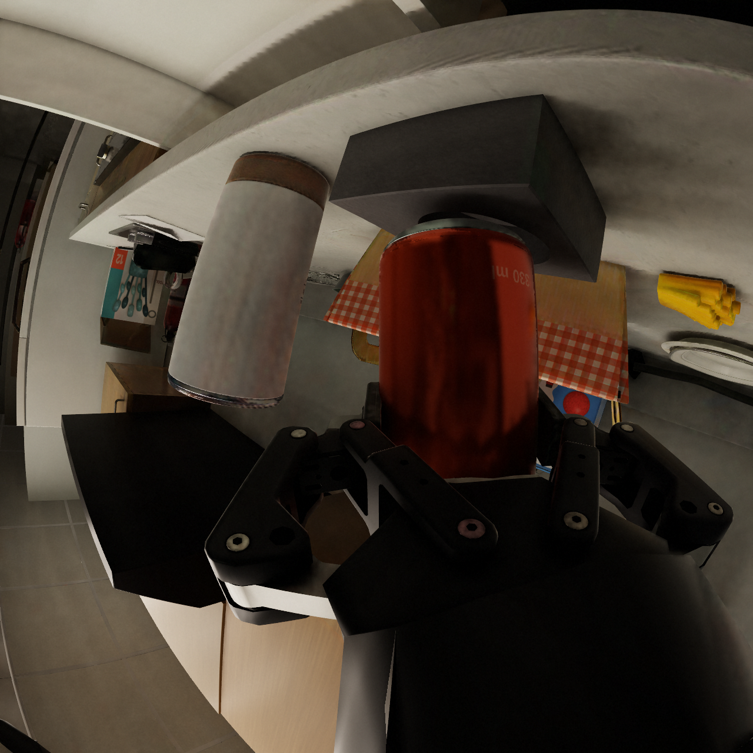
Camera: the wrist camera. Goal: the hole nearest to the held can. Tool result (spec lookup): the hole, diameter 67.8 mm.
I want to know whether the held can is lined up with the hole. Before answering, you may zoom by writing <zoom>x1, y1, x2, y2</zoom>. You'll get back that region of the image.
<zoom>240, 30, 710, 500</zoom>
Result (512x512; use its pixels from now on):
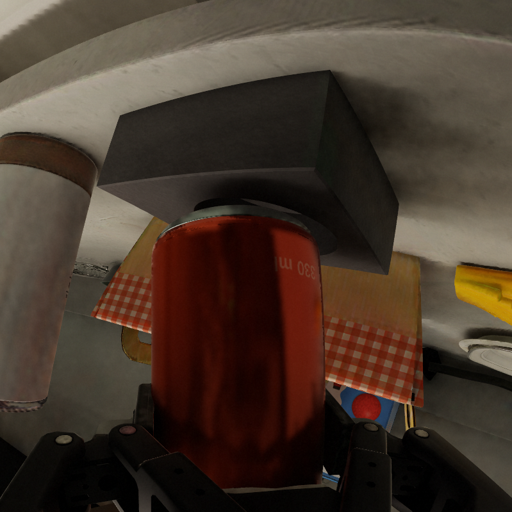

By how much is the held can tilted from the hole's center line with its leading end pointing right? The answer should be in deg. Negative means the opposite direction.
-16

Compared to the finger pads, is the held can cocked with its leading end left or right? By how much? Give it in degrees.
1° left

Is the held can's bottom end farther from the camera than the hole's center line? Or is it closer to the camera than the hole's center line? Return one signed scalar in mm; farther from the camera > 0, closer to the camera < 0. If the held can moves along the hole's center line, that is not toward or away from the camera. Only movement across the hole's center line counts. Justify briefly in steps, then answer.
Leading end at (234, 230), hole at (265, 229)
Gap along the axis ≈ 11.3 mm
Pushed straight in, it lands at (240, 205)
Its miss has a component of 16.9 px closer to the camera
Scale that way ≈ 0.74 px/mm
Offset = 16.9 / 0.74 = 22.8 mm
So: -22.8

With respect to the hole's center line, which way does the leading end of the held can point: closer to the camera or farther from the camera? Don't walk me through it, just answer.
Farther

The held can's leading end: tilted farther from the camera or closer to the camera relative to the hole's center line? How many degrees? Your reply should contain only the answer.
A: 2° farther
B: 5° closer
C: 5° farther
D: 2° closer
C
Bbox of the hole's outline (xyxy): [194, 197, 338, 255]
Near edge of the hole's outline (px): (274, 204)
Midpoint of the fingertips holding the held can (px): (228, 398)
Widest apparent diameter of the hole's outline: 148 px
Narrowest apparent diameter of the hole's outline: 45 px
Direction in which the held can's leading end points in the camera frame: [0.00, -1.00, 0.02]
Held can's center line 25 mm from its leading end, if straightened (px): (219, 289)
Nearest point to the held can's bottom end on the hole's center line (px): (260, 252)
